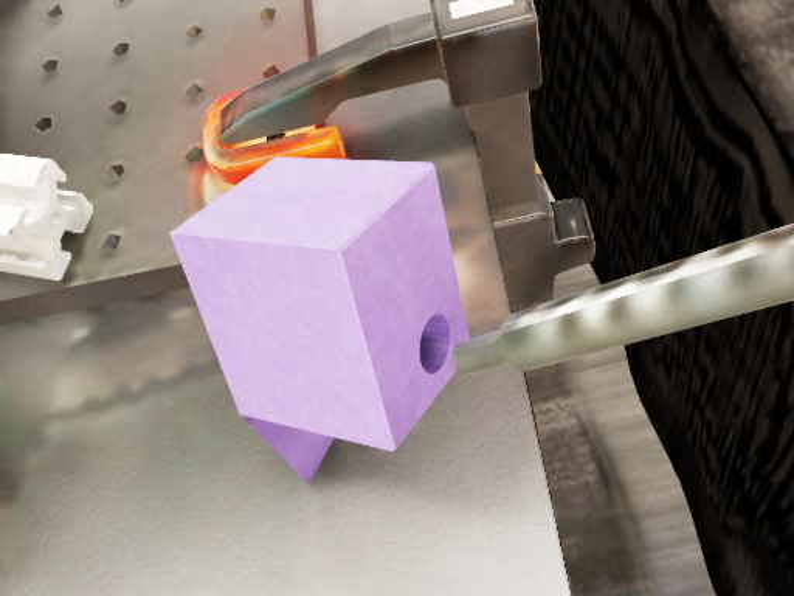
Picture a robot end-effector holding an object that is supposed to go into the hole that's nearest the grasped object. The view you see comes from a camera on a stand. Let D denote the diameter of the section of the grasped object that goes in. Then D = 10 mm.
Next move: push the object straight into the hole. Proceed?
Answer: Not yet. Tilt the object's tail end 20° toward the bottom of the picture and 14° away from the viewer, pivoting on its leading end. Move the object 1.9 mm toward the top of the picture and 5.0 mm away from the viewer. Then slide it straight in.

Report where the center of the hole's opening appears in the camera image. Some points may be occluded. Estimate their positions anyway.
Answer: (435, 344)

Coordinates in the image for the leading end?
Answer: (463, 358)

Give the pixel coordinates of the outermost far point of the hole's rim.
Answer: (449, 346)

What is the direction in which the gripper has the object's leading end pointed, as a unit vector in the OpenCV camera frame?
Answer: [-0.70, 0.26, 0.66]

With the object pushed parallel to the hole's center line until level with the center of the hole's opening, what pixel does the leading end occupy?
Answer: (420, 351)

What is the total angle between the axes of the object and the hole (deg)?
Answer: 24°
